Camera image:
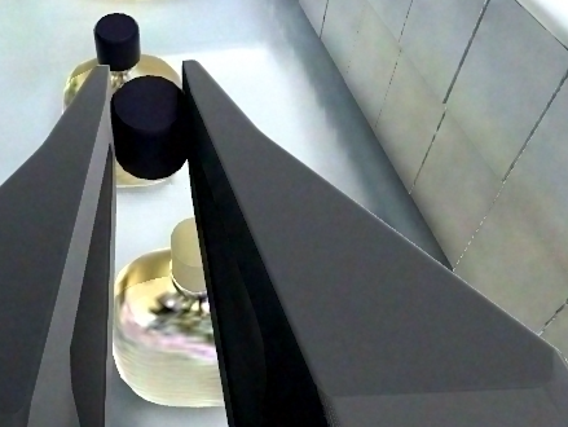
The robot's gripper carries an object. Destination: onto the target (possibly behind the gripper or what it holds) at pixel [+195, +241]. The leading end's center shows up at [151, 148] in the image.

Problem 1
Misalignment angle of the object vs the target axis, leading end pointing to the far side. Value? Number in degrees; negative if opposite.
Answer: -1

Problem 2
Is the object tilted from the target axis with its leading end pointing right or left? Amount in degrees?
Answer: 0°

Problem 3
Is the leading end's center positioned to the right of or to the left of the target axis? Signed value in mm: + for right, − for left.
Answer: -8.8

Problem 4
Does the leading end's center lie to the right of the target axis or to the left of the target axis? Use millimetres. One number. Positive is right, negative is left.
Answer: -8.8

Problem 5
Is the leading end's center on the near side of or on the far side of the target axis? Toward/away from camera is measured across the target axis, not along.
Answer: far side

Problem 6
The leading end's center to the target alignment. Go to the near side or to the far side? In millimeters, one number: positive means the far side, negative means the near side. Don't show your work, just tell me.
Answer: -2.3

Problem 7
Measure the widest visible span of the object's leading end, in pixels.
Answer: 76

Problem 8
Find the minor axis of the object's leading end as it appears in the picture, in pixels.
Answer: 63

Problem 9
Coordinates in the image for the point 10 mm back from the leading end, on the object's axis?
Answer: [149, 115]

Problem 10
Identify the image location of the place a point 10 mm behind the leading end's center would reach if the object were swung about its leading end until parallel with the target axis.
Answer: [149, 115]

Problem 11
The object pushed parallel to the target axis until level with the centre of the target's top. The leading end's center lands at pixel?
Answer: [157, 231]
